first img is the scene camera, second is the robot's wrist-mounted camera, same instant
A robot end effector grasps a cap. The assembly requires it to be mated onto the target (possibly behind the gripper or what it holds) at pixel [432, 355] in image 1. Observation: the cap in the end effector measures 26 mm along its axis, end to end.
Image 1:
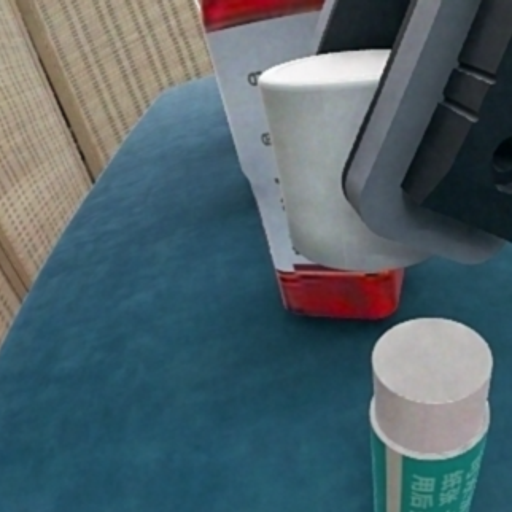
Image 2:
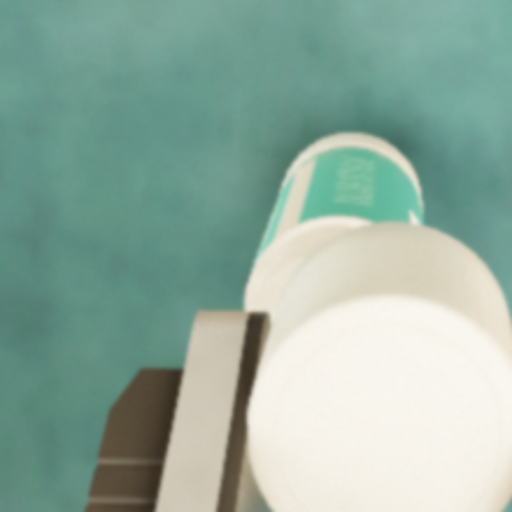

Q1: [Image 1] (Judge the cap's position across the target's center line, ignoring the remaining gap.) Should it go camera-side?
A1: Yes.

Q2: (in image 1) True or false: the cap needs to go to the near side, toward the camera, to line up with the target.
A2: True

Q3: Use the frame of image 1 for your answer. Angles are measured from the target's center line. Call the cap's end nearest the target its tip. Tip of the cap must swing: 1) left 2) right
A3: 2

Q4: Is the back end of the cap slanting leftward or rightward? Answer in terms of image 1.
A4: It slants rightward.

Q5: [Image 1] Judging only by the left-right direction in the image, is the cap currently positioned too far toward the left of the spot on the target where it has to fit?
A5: Yes

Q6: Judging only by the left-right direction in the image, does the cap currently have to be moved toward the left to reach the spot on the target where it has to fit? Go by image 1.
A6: No
